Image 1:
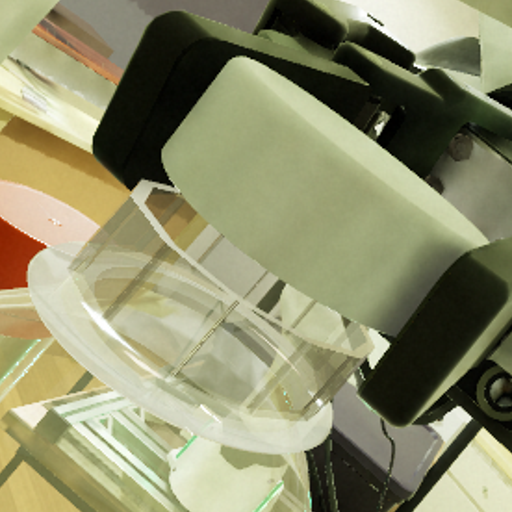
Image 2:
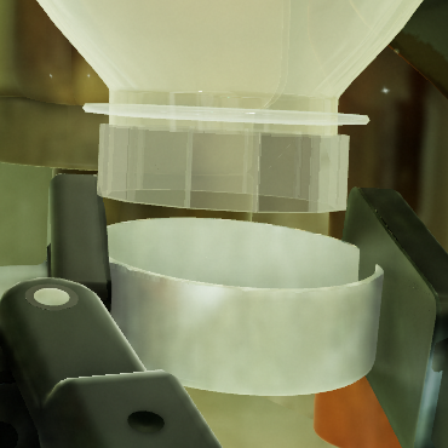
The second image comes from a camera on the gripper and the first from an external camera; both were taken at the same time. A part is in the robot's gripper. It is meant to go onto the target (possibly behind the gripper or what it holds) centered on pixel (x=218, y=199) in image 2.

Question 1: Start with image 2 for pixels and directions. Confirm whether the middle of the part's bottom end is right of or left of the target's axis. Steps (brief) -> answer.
Leading end at (232, 249), target at (218, 199)
Gap along the axis ≈ 6.6 mm
Pushed straight on, it lands at (234, 201)
Its miss has a component of 16.1 px right
Scale that way ≈ 7.26 px/mm
Offset = 16.1 / 7.26 = 2.2 mm
Answer: right
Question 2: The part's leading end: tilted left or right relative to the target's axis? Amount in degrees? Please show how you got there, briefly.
Leading end at (232, 249)
10 mm back along its center line: (227, 318)
If it were straight, that would be at (229, 320)
The difference has a component of 1.8 px left
At about 7.3 px/mm, that's 1.8 / 7.3 = 0.2 mm
Its back end leans asin(0.2 / 10) = 1° that way, so its leading end points right
Answer: right, 1°
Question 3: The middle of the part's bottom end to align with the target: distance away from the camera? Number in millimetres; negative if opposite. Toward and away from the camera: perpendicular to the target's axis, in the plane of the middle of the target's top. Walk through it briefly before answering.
Image 2: leading end at (232, 249), target at (218, 199)
Image 1: leading end at (318, 241), target at (267, 269)
Let g be the gap along the axis, d the offset away from image 2's camera, and s the offset to the right in image 2
s ≈ 2.2 mm
In image 2 it looks 6.8 mm out along the axis: 1.0 g - 0.08 d = 6.8
In image 1 it looks 2.5 mm across the axis (right is positive): -0.25 d + 0.97 s = 2.5
Solving: g = 6.7 mm, d = -1.5 mm
Answer: +1.5
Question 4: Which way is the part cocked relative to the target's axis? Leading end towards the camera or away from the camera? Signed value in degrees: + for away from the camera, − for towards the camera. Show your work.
Leading end at (232, 249)
10 mm back along its center line: (227, 318)
If it were straight, that would be at (229, 320)
The difference has a component of 1.5 px away from the camera
At about 1.31 px/mm, that's 1.5 / 1.31 = 1.1 mm
Its back end leans asin(1.1 / 10) = 6° that way, so its leading end points towards the camera
Answer: -6
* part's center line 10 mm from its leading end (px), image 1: (363, 182)
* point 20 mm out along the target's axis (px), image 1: (368, 152)
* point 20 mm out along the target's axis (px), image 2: (212, 340)
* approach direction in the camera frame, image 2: [0.04, -1.00, 0.00]
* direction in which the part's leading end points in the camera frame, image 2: [0.04, -0.99, -0.11]
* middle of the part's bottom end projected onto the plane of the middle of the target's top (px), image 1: (285, 279)
